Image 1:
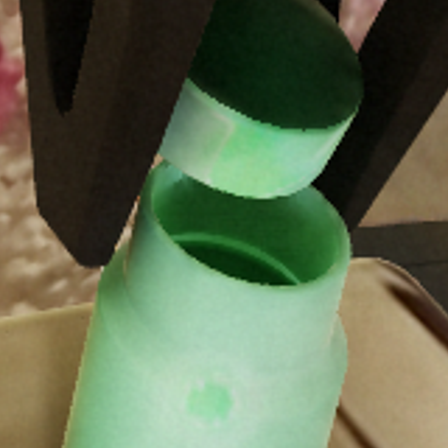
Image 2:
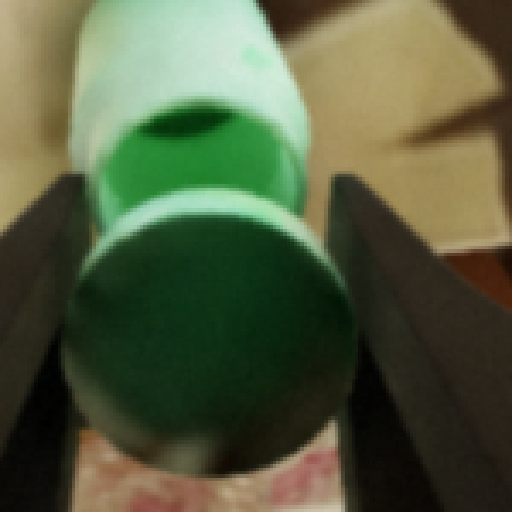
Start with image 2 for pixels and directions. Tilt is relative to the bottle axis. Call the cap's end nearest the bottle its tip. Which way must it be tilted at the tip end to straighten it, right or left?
left

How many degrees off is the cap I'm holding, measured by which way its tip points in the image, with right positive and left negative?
2.5°

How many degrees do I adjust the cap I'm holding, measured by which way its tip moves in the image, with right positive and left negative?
-2.5°

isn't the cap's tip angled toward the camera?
no

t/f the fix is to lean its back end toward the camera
false

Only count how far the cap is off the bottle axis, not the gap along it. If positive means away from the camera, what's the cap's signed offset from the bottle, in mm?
+10.3 mm

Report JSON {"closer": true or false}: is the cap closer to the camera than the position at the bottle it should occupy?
{"closer": false}

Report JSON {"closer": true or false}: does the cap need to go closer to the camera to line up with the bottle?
{"closer": true}
